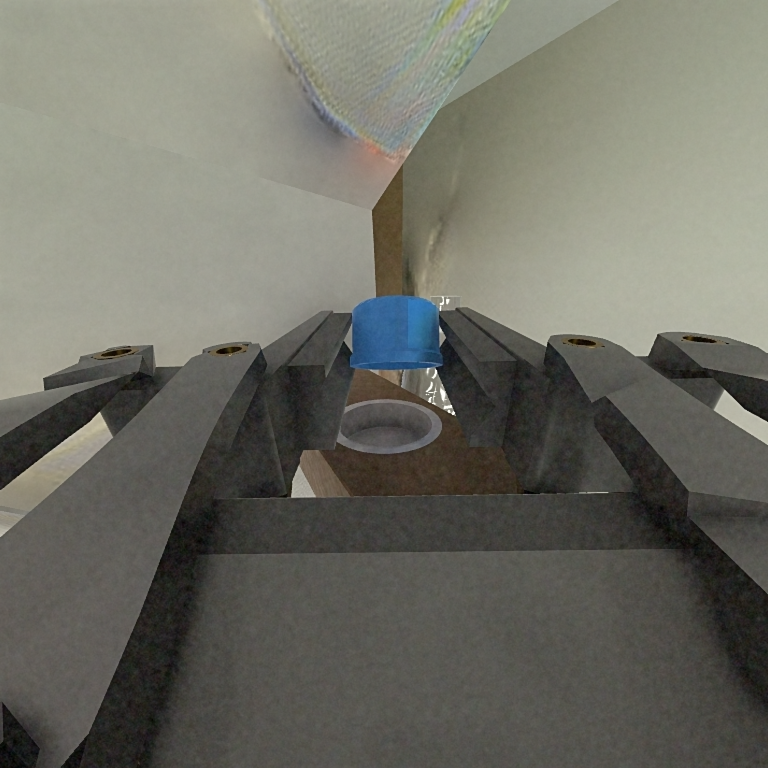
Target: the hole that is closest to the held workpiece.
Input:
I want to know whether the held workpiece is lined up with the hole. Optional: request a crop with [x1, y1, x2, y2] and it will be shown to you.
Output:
[240, 280, 520, 560]
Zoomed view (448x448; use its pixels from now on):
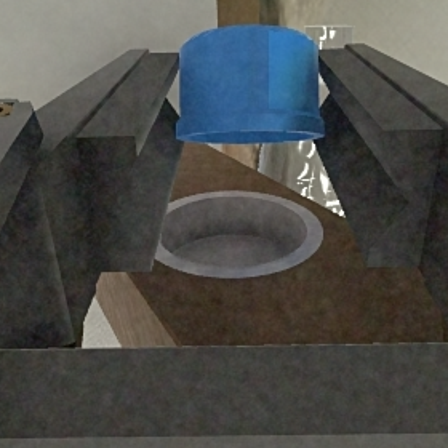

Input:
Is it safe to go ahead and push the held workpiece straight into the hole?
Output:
No. Swing the held workpiece's back end 22 deg toward the camera, pivoting on its leading end. Move the held workpiece 4 mm left and 4 mm away from the camera. Then guide it straight in.

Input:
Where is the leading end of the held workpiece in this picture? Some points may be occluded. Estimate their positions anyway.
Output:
(249, 138)

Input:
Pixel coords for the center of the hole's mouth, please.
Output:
(231, 226)

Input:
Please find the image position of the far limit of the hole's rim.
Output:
(232, 196)

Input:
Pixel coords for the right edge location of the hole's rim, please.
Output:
(306, 226)

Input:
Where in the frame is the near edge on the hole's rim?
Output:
(230, 267)

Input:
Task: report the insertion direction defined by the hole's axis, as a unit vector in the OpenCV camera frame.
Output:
[0.01, 0.94, 0.34]

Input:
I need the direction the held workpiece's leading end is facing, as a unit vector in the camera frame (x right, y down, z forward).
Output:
[0.01, 1.00, -0.03]

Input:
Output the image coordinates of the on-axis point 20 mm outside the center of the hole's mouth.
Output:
(231, 150)

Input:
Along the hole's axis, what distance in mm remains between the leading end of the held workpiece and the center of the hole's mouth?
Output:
24 mm

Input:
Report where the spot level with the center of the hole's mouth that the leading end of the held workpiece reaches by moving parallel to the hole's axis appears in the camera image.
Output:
(249, 234)
